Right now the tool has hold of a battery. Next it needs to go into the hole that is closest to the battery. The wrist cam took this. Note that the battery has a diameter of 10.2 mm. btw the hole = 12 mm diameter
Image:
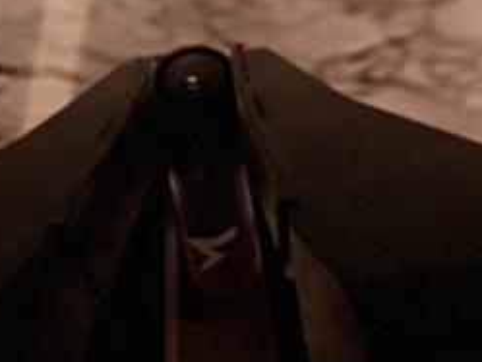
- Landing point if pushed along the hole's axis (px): [225, 269]
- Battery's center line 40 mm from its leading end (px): [196, 93]
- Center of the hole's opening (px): [204, 285]
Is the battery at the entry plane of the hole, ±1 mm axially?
Yes
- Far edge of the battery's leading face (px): [219, 240]
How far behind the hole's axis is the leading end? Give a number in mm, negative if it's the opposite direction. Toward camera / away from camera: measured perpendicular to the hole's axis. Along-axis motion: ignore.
2
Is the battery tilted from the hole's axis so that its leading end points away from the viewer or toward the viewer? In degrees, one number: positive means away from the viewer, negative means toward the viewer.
0.6
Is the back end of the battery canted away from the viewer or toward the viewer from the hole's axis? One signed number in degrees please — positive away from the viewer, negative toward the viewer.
-0.6
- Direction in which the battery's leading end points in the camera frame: [0.07, 0.71, 0.70]
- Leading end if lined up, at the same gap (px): [204, 284]
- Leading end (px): [225, 269]
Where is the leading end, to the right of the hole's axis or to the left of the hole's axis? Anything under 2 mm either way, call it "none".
Right
